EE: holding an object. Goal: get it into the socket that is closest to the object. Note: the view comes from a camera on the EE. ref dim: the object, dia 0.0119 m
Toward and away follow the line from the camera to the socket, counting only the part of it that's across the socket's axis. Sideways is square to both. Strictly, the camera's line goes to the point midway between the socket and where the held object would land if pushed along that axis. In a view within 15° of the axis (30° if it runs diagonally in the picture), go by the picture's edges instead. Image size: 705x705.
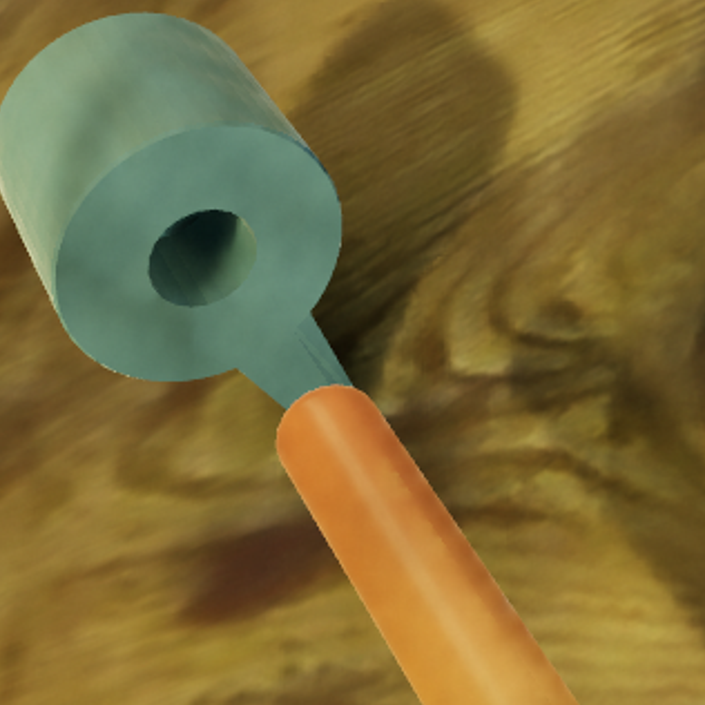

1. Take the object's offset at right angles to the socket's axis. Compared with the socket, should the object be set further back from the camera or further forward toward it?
Further forward
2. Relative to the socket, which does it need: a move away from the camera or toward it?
toward
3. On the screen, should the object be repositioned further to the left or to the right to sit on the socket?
It should be repositioned further to the left.
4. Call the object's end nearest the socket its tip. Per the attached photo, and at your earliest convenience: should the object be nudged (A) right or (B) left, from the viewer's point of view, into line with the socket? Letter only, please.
B
